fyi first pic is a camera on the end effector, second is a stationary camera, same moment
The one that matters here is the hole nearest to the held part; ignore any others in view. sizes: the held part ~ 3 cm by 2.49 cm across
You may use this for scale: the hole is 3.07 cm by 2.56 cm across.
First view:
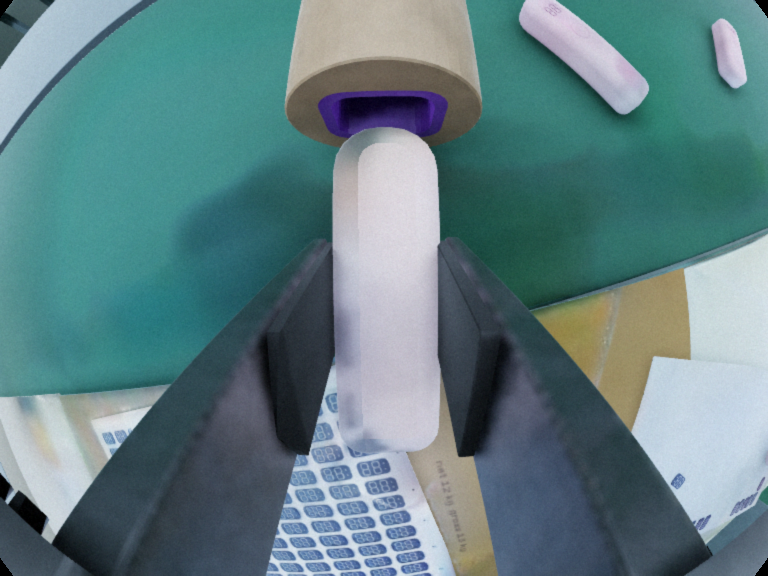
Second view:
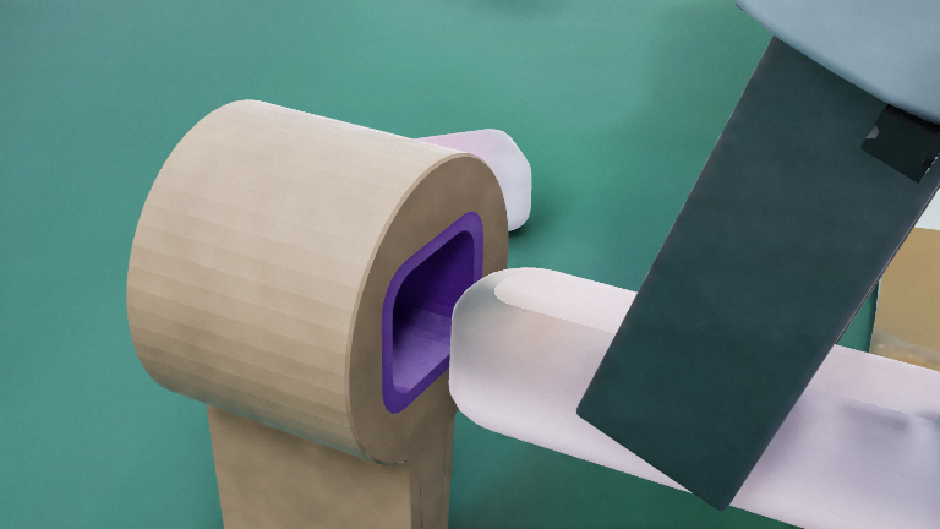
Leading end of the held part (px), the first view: [384, 137]
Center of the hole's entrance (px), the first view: [383, 117]
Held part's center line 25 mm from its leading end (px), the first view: [385, 213]
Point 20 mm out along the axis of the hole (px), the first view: [383, 175]
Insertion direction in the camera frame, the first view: [0.00, -1.00, -0.03]
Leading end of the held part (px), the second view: [462, 331]
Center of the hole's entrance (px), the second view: [434, 311]
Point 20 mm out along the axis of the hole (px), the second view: [528, 339]
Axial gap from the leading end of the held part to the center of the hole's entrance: 6 mm
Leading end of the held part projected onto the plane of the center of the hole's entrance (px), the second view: [434, 323]
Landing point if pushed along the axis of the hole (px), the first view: [384, 121]
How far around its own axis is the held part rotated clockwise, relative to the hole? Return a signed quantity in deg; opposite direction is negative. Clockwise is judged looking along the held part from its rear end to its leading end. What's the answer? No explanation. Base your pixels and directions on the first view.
4
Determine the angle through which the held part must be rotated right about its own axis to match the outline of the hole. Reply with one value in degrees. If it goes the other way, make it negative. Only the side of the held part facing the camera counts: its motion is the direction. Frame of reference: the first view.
-4
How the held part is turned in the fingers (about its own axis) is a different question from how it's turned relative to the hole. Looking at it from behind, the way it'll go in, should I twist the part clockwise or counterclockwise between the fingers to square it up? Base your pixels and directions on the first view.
counterclockwise
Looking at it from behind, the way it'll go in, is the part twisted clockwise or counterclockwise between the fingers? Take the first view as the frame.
clockwise
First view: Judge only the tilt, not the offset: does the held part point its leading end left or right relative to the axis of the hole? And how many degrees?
1 deg left
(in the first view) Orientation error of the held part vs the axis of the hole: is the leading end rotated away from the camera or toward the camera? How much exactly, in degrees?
0 deg
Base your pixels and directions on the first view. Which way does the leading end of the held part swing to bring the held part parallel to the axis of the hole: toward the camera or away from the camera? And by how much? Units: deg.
0 deg
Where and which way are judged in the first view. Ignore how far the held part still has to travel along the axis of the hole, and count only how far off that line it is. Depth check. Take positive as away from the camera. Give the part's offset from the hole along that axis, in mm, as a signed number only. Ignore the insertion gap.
+3
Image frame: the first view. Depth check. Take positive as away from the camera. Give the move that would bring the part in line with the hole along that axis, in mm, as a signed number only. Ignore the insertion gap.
-3
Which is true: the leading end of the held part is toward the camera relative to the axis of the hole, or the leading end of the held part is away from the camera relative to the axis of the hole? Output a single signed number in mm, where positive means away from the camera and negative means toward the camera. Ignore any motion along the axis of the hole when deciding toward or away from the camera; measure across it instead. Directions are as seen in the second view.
2
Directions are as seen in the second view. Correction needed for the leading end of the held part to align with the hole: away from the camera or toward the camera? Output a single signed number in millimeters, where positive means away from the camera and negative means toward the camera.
-2
